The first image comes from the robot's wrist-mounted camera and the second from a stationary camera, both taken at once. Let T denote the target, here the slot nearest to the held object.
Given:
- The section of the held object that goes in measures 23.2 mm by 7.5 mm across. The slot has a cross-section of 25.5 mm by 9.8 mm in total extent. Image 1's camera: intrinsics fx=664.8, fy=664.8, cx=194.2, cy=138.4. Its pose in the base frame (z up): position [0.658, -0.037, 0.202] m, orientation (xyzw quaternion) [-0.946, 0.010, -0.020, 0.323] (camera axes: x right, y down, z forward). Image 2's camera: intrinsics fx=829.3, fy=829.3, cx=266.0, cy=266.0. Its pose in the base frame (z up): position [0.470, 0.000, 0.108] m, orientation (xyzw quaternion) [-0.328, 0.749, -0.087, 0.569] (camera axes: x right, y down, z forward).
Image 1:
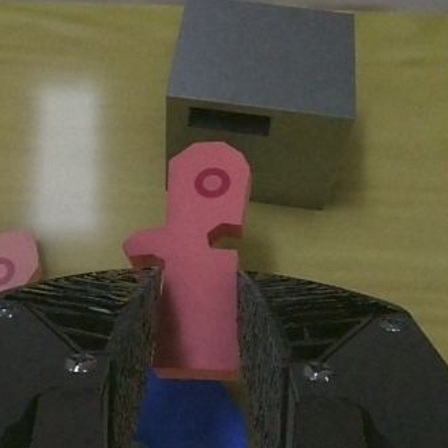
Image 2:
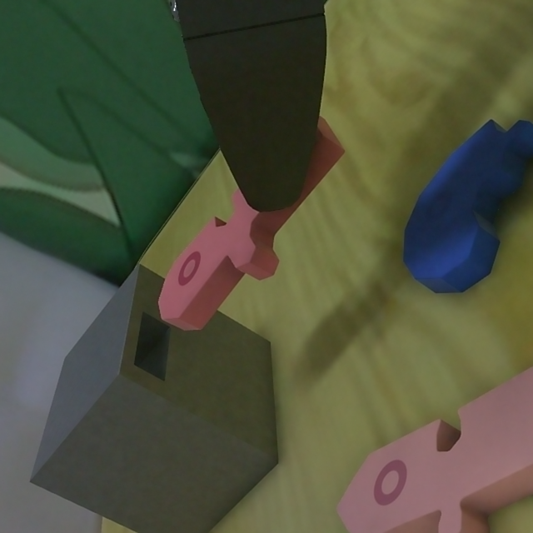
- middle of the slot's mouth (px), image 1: [228, 121]
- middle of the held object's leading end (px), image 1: [211, 148]
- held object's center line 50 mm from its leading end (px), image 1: [199, 311]
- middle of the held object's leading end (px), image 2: [170, 316]
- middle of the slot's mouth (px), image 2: [153, 345]
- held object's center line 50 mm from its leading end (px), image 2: [284, 175]
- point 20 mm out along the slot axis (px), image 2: [193, 296]
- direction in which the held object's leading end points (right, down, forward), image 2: [-0.61, 0.72, 0.34]
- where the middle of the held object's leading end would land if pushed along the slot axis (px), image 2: [143, 348]
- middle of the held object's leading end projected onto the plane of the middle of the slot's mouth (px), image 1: [216, 114]
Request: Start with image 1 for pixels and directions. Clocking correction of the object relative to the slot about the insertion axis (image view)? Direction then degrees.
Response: CW 9 deg
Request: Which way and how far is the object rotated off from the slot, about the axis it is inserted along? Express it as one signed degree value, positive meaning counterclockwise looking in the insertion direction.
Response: +9°
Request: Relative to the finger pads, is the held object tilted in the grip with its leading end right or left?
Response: right
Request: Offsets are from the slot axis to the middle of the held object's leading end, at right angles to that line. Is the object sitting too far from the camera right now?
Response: No
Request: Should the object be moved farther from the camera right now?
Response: Yes
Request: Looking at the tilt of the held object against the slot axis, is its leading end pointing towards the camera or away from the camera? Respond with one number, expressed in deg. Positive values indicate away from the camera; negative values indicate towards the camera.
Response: 0
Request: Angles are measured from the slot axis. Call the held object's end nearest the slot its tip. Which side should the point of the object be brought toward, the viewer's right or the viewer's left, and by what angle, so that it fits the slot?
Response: The viewer's right, 3°
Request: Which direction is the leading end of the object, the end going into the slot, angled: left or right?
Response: left
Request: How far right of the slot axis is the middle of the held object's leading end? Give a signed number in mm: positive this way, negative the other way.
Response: -4
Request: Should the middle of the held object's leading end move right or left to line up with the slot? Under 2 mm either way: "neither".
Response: right
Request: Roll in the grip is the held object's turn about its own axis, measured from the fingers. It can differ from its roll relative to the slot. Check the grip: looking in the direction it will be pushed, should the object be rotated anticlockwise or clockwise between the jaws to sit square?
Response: It should be rotated clockwise between the jaws.
